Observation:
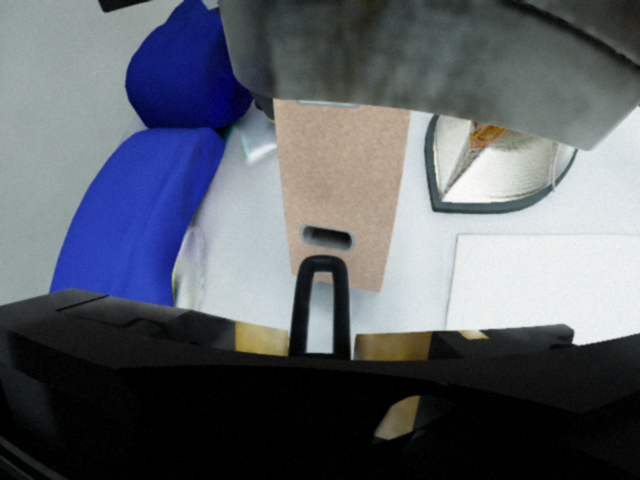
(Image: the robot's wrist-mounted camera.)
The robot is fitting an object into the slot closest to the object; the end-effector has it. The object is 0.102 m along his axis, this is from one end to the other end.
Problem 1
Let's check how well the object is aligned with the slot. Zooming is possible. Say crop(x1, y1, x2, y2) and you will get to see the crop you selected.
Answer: crop(170, 190, 410, 430)
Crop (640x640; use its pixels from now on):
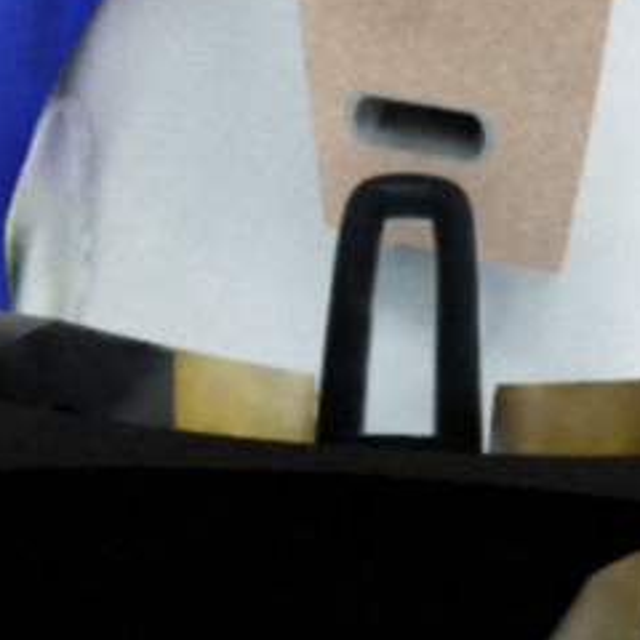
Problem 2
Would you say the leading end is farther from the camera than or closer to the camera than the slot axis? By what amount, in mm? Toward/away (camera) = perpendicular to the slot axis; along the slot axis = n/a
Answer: closer, 6.8 mm
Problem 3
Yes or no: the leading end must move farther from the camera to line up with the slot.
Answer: yes
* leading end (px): (409, 178)
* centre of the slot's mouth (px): (418, 128)
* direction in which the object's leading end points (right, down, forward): [0.04, -0.79, 0.61]
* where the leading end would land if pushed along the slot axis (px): (438, 103)
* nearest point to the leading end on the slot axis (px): (389, 203)
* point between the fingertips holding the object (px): (399, 426)
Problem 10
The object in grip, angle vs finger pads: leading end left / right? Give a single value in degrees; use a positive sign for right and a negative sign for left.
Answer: 0
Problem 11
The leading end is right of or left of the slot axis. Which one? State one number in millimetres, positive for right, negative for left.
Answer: 1.6
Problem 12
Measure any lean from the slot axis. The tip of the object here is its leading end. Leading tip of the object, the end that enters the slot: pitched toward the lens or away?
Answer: Toward the lens
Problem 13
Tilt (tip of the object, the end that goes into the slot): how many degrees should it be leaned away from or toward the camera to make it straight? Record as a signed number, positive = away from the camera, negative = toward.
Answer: 6°
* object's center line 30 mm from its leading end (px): (401, 371)
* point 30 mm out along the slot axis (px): (364, 265)
